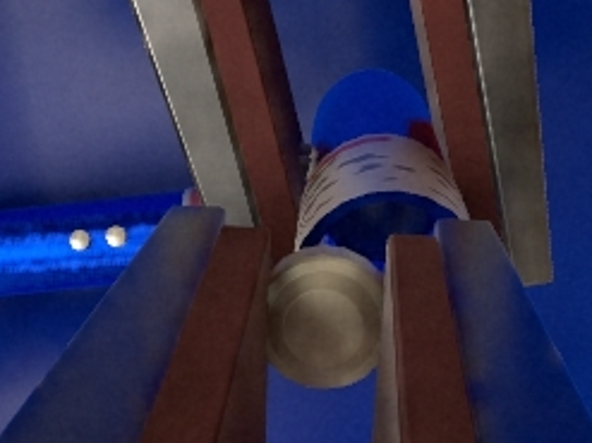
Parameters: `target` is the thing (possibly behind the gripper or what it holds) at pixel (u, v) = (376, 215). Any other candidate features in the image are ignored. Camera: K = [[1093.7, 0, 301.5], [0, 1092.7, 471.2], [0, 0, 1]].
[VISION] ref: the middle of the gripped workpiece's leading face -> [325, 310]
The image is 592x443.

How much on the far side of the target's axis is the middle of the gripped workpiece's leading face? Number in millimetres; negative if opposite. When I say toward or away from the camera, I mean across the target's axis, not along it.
-0.5

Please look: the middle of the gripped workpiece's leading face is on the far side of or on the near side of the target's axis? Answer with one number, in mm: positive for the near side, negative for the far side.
0.5

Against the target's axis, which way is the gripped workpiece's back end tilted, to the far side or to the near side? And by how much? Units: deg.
near side, 3 degrees
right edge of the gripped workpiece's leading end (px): [393, 310]
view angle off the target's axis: 16 degrees
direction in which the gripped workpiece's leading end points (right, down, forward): [0.05, -0.44, 0.90]

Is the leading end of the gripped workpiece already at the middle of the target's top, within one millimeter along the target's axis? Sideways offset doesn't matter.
no
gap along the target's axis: 23.3 mm
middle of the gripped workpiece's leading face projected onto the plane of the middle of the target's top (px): [331, 210]
